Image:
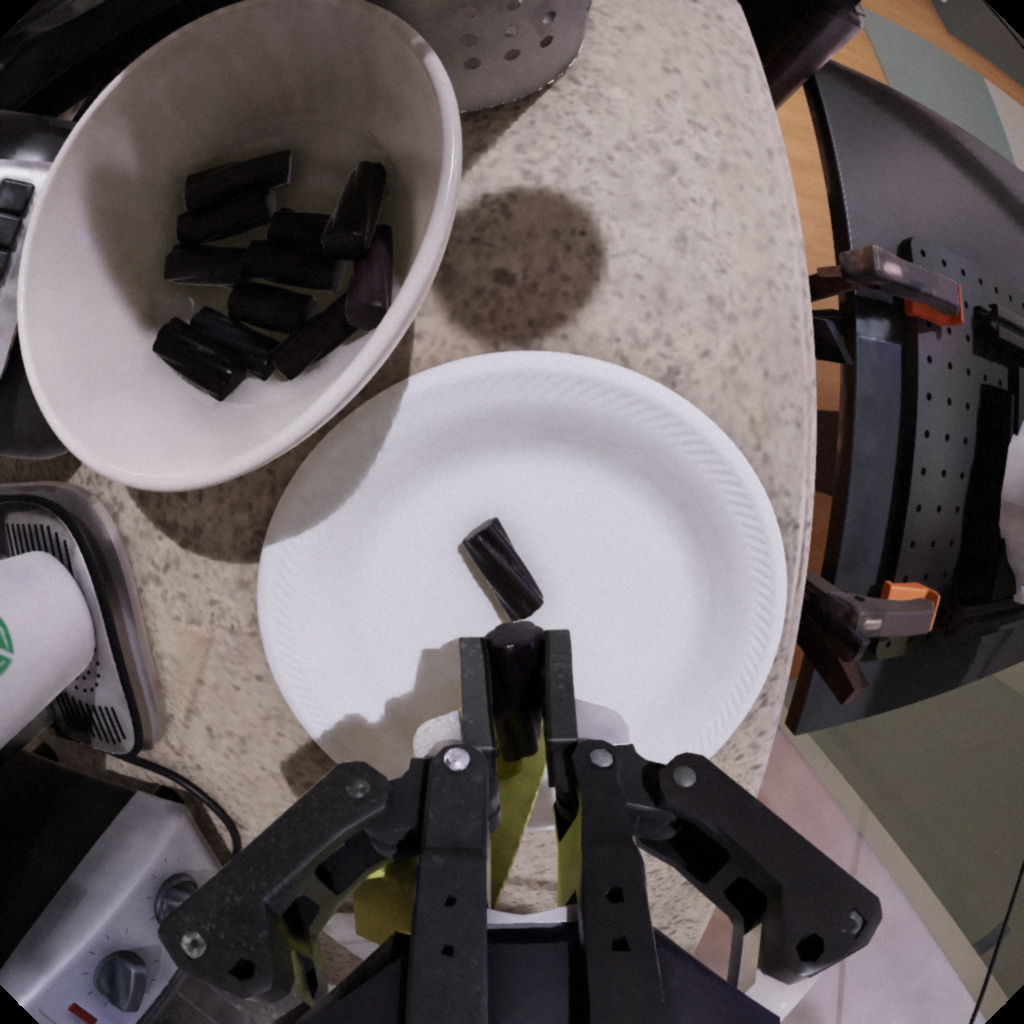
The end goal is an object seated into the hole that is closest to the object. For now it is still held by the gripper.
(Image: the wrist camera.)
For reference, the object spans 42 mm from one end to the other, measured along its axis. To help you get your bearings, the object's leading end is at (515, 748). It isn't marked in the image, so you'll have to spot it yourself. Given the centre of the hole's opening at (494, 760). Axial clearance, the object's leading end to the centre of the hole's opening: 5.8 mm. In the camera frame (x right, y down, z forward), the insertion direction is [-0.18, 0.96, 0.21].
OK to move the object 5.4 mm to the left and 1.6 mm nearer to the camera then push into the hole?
Not yet. Swing the object's back end 12 deg to the right, pivoting on its leading end. Then make that move, and push it straight in.

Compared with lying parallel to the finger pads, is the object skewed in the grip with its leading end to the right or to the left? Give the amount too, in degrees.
Right, 2 deg

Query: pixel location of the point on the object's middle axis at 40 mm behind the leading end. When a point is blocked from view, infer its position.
(510, 636)

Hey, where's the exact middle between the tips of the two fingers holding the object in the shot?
(517, 661)

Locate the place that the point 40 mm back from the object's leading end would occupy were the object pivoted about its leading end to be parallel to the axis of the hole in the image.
(542, 638)

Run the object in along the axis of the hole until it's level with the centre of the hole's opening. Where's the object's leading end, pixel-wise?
(511, 761)
